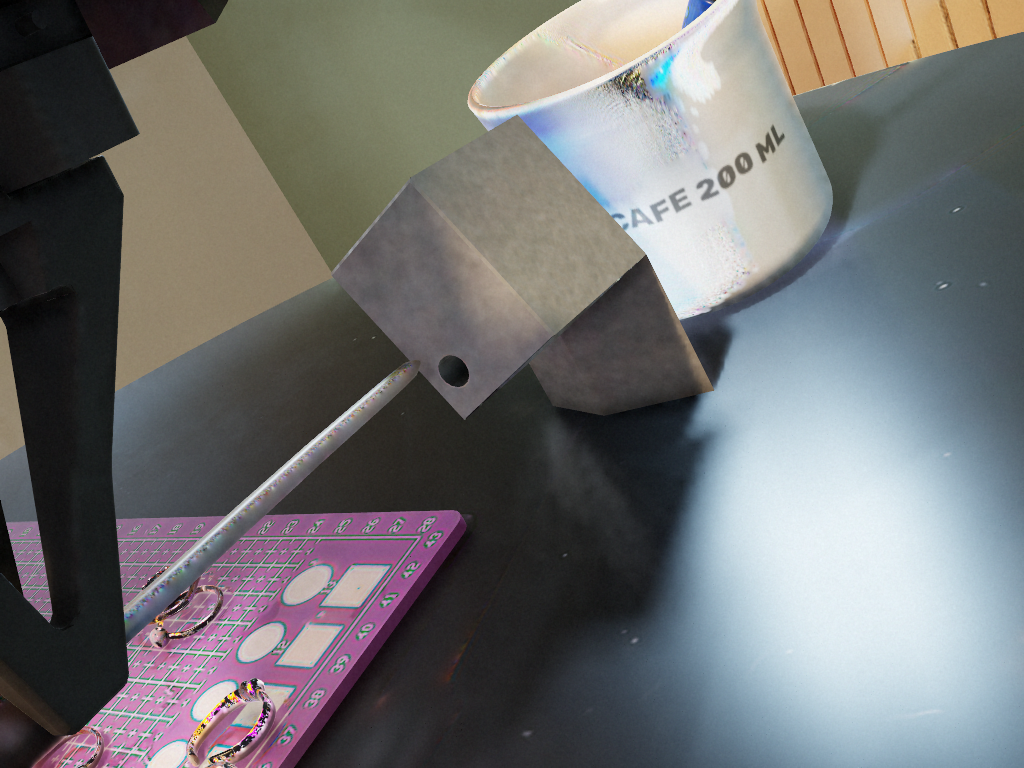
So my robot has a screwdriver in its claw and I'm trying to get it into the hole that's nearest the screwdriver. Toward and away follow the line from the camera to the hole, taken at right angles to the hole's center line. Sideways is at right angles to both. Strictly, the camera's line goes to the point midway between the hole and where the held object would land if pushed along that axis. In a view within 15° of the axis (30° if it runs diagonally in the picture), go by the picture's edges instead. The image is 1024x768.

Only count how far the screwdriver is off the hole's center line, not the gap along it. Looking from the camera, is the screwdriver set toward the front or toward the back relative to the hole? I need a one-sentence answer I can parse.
It is set toward the back.
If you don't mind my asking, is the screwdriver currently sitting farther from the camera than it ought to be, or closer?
farther
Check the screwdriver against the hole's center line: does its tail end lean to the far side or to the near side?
Far side
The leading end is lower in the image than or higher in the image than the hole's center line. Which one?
Higher
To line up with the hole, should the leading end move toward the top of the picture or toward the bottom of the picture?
Down
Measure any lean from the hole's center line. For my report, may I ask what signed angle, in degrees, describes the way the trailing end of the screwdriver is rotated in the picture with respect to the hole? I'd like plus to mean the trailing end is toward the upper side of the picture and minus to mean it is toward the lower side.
-2°
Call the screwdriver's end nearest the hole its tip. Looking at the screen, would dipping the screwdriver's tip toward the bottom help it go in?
Yes
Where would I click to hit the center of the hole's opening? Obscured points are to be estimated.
[453, 371]
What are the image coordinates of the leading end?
[419, 361]
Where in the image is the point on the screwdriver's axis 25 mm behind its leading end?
[352, 418]
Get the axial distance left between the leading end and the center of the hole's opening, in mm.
5
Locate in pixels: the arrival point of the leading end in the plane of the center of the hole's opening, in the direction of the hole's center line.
[431, 352]
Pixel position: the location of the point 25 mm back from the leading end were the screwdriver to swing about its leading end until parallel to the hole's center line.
[352, 414]
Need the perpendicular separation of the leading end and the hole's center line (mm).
6
